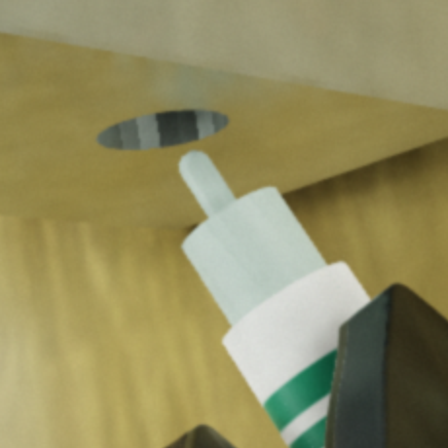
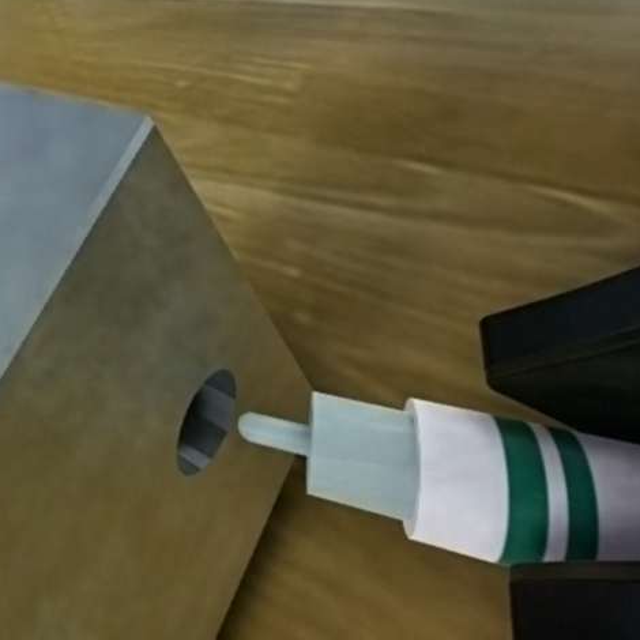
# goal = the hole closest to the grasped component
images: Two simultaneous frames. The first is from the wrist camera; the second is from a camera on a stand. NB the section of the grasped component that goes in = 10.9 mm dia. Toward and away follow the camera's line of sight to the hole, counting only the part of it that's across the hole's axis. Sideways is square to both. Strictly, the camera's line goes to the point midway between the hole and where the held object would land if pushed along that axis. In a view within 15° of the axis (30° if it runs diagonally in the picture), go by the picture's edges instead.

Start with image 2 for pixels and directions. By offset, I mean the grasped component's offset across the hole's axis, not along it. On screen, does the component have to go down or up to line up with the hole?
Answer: Down

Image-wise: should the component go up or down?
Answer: Down

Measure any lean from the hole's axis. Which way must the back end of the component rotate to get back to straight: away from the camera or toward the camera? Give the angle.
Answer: Toward the camera, 17°

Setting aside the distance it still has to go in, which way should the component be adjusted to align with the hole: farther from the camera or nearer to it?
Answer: Nearer

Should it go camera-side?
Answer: Yes.

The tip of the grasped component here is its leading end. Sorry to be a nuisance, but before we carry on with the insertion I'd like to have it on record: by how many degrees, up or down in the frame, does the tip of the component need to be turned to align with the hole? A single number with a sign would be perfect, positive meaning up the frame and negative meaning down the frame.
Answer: +16°
